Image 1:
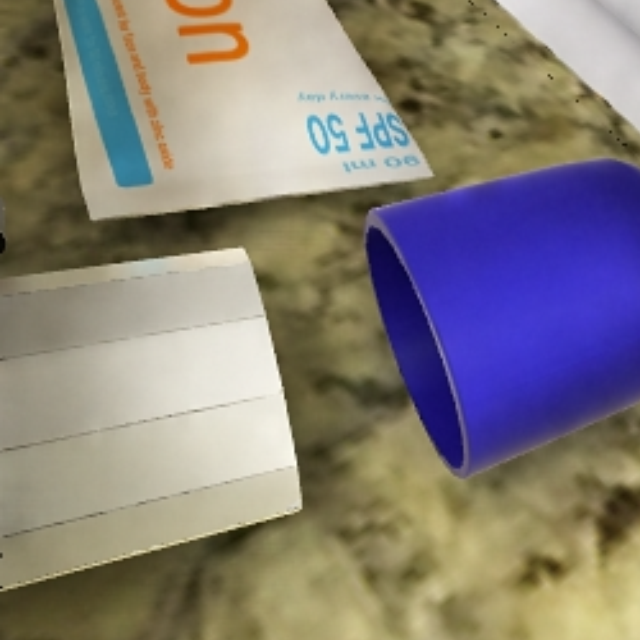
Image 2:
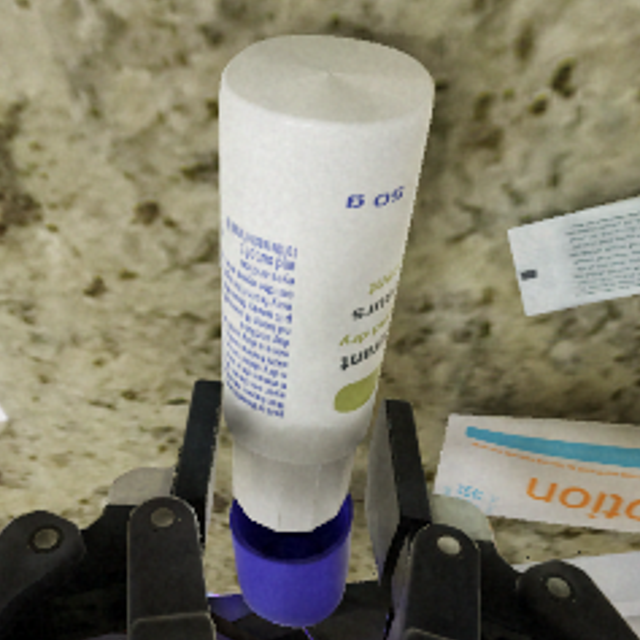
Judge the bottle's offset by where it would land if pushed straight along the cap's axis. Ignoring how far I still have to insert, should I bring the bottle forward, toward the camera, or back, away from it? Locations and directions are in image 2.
I should bring it back.

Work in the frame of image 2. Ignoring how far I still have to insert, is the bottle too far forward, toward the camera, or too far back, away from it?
It's too far forward.

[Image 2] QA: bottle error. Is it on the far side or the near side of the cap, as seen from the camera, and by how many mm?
Near side, 3.4 mm

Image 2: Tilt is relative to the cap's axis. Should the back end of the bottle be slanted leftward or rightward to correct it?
It should be slanted leftward.

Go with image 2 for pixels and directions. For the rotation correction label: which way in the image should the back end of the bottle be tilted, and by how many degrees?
Left, 4°

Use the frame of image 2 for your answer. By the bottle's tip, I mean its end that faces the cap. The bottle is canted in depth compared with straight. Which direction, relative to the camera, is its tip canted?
Away from the camera

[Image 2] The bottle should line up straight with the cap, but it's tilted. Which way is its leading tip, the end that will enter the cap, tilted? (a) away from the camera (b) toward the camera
a

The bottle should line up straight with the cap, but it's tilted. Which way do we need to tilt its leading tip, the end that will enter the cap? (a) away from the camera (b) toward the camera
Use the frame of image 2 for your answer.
b
